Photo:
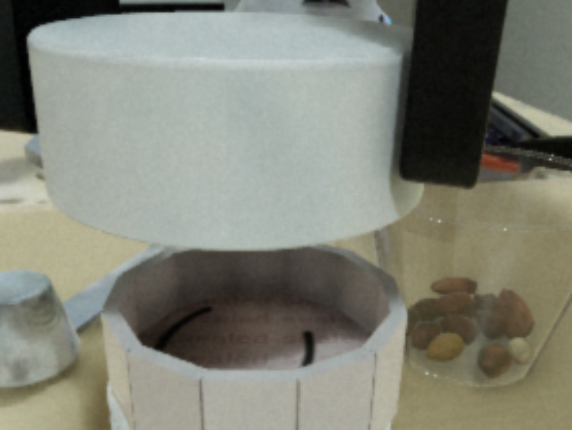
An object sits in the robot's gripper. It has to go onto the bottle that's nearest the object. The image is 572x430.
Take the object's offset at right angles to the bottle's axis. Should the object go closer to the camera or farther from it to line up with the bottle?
Closer

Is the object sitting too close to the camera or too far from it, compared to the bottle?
Too far

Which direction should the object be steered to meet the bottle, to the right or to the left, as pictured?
It should be steered to the right.

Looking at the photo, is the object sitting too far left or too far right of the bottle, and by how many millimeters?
Too far left, 2 mm
